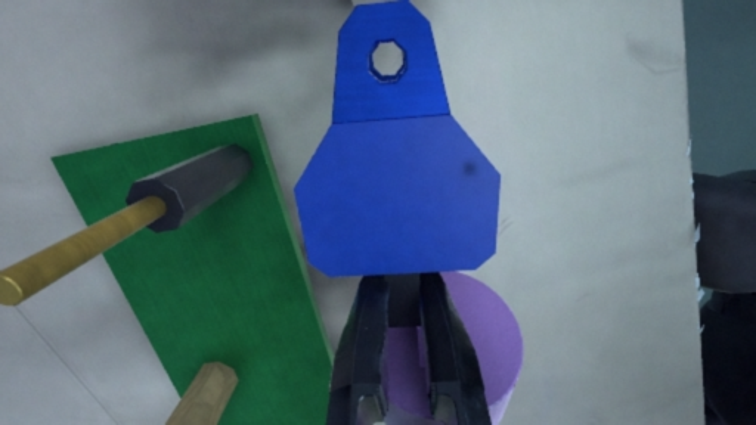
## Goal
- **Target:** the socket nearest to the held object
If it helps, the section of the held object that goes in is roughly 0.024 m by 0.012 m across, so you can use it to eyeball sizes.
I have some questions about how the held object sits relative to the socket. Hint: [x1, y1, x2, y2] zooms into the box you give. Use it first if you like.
[230, 75, 580, 425]
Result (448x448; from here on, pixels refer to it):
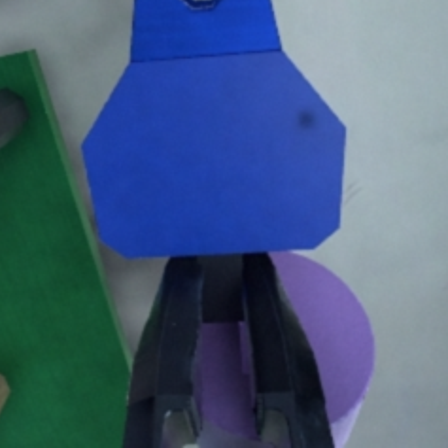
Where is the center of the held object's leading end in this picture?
(222, 294)
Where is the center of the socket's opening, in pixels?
(265, 327)
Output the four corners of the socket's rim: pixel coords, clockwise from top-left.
(236, 289), (284, 287), (299, 372), (242, 373)
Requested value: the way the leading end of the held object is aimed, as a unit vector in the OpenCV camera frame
[0.09, 0.90, 0.43]
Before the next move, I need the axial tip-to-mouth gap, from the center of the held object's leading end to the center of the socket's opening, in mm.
7
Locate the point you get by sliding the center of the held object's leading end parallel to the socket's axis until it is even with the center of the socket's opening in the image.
(223, 307)
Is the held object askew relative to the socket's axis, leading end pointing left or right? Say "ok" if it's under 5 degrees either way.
ok
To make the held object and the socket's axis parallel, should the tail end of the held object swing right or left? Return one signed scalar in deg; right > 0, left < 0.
1.1
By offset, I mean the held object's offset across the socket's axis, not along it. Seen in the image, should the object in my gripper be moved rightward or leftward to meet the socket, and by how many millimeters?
Rightward, 13 mm
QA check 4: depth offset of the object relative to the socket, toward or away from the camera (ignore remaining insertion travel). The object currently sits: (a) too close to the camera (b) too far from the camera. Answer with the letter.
b
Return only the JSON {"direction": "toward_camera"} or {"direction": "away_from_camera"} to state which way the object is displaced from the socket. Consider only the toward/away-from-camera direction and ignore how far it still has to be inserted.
{"direction": "away_from_camera"}
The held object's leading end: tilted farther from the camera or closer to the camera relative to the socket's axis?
closer
